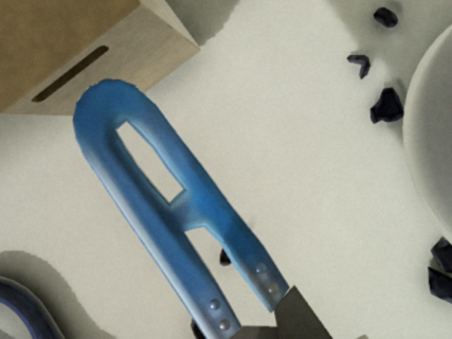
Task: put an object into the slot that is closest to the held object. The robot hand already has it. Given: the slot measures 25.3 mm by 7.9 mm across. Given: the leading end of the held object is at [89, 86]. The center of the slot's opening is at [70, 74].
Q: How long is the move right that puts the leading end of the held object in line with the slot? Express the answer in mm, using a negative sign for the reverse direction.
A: -2.5
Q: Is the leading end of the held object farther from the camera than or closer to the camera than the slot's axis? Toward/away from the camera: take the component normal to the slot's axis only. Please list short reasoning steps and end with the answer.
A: Leading end at [89, 86], slot at [70, 74]
Gap along the axis ≈ 7.4 mm
Pushed straight in, it lands at [74, 63]
Its miss has a component of 6.5 px closer to the camera
Scale that way ≈ 1.1 px/mm
Offset = 6.5 / 1.1 = 5.9 mm
So: closer
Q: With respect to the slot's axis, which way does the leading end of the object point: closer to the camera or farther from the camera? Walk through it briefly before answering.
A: If it were straight, the object would be seen about 76° from end-on
It's seen about 79° from end-on
Its tail end leans 79 - 76 = 3° farther from the camera, so its leading end points closer to the camera
So: closer
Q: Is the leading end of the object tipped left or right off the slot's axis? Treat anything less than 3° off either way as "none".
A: none
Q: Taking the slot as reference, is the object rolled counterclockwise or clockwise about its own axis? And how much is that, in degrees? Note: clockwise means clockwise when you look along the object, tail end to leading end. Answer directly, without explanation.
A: 17° clockwise
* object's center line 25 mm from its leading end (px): [146, 166]
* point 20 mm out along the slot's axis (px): [111, 135]
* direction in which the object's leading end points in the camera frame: [-0.58, -0.80, 0.14]
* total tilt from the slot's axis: 4°
